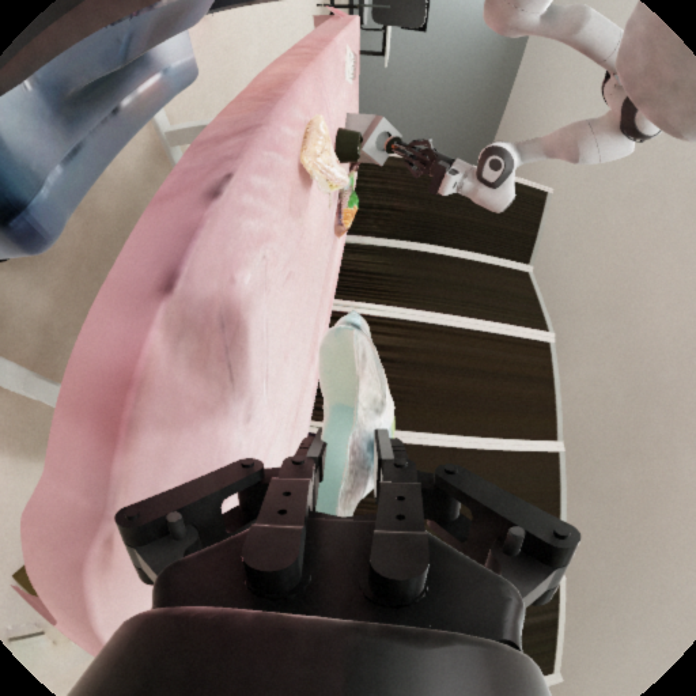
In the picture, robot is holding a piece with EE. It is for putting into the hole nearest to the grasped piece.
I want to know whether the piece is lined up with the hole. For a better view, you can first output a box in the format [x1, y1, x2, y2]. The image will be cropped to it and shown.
[320, 80, 460, 220]
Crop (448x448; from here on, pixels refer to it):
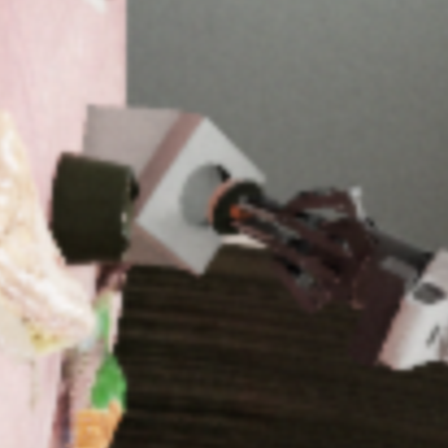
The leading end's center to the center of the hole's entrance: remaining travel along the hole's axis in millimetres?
Unclear at this size: probably 0 to 48 mm. A closer look would help.
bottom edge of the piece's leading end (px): [215, 225]
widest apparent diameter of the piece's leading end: 55 px
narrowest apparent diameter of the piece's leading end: 34 px
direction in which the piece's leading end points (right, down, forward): [-0.61, -0.74, 0.28]
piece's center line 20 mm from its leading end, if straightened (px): [244, 207]
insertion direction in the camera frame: [-0.61, -0.63, 0.48]
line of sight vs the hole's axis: 46°
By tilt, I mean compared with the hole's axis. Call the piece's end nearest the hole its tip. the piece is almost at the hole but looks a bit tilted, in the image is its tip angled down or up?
its tip is angled up.
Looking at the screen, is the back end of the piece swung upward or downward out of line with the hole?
downward
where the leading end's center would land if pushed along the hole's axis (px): [207, 195]
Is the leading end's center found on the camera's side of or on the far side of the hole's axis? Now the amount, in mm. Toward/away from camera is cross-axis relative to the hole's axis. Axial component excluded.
Hard to tell from this view: somewhere between 18 mm to the camera's side and 6 mm to the far side. A closer look or another angle would help.
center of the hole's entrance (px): [206, 196]
